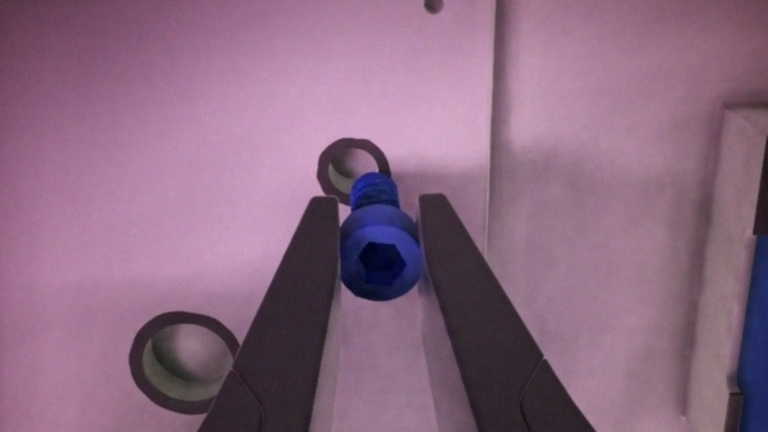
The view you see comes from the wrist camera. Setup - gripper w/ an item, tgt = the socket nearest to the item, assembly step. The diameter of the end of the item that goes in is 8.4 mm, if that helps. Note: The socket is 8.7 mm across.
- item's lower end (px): (374, 192)
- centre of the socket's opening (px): (353, 172)
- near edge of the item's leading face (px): (373, 170)
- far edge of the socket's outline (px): (353, 196)
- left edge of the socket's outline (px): (328, 172)
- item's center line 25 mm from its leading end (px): (375, 254)
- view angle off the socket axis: 17°
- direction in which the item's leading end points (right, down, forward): [-0.02, -0.40, 0.92]
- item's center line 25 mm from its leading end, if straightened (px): (376, 246)
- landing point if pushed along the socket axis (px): (373, 190)
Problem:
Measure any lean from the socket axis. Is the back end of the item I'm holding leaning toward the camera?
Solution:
No.
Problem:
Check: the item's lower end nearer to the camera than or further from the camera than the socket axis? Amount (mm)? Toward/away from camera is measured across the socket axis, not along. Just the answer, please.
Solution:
further, 3.4 mm
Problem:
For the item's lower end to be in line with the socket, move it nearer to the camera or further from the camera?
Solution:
nearer
